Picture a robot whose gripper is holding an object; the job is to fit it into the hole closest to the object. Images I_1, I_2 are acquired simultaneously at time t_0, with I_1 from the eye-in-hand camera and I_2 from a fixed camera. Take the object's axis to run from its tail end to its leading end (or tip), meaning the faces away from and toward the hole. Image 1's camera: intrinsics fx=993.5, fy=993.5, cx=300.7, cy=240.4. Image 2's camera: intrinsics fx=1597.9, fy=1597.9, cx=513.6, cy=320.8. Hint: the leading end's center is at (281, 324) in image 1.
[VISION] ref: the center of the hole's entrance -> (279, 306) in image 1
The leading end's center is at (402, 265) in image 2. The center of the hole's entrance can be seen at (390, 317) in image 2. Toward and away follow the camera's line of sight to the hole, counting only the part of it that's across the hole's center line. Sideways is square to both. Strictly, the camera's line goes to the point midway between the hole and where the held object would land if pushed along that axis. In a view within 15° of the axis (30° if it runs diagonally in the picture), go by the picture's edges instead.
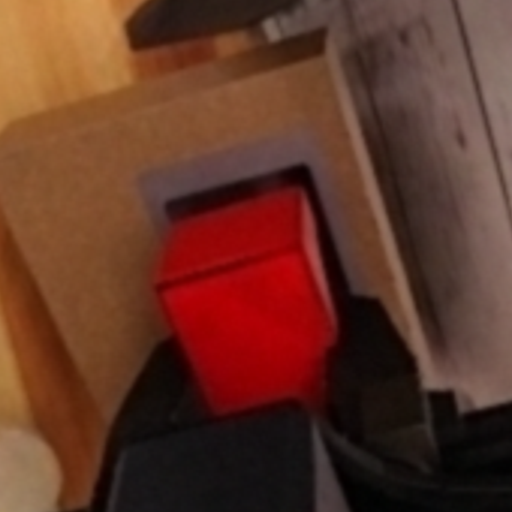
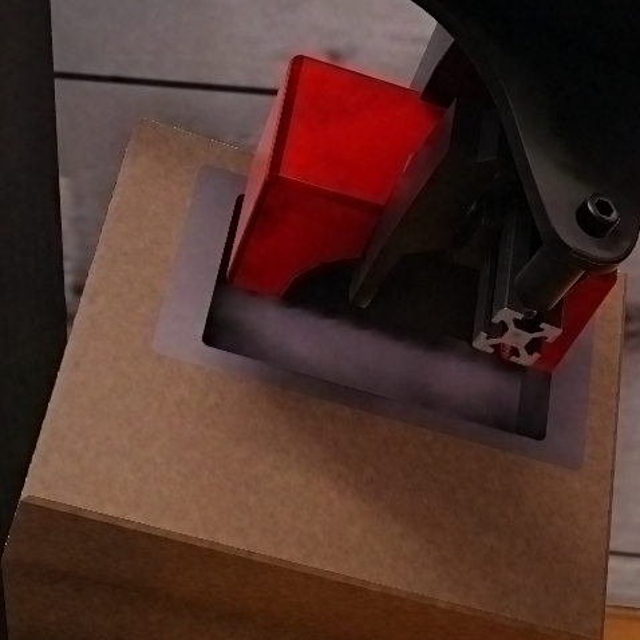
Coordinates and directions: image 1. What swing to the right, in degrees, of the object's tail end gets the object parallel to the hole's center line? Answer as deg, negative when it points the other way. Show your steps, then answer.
Leading end at (281, 324)
20 mm back along its center line: (279, 372)
If it were straight, that would be at (274, 375)
The difference has a component of 4.6 px to the right
At about 4.93 px/mm, that's 4.6 / 4.93 = 0.9 mm
Its tail end leans asin(0.9 / 20) = 3° that way, so its leading end points to the left
Answer: -3
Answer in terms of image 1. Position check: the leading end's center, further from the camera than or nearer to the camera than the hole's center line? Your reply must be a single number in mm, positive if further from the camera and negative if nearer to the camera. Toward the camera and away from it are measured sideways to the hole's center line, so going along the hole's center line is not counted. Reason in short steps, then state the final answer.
Image 1: leading end at (281, 324), hole at (279, 306)
Image 2: leading end at (402, 265), hole at (390, 317)
Let g be the gap along the axis, d the offset away from image 1's camera, and s the offset to the right in image 1
s ≈ 1.0 mm
In image 1 it looks 3.9 mm out along the axis: 0.5 g + 0.86 d = 3.9
In image 2 it looks 8.9 mm out along the axis: 0.59 g - 0.1 d + 0.8 s = 8.9
Solving: g = 13.2 mm, d = -3.1 mm
Answer: -3.1
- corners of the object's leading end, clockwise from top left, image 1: (170, 223), (301, 183), (383, 417), (263, 449)
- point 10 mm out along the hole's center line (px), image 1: (276, 328)
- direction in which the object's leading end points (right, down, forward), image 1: [0.00, -0.40, 0.92]
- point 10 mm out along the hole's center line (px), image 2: (408, 289)
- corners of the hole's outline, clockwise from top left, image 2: (237, 192), (559, 293), (545, 442), (200, 344)
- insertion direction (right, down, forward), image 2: [-0.37, 0.50, 0.78]
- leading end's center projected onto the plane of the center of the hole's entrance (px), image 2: (380, 303)
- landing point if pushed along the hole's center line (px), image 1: (285, 295)
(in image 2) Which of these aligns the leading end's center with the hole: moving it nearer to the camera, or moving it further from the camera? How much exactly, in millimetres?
1.4 mm nearer
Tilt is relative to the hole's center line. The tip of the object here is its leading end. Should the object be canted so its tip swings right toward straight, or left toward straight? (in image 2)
Left
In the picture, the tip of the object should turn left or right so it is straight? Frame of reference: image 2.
left
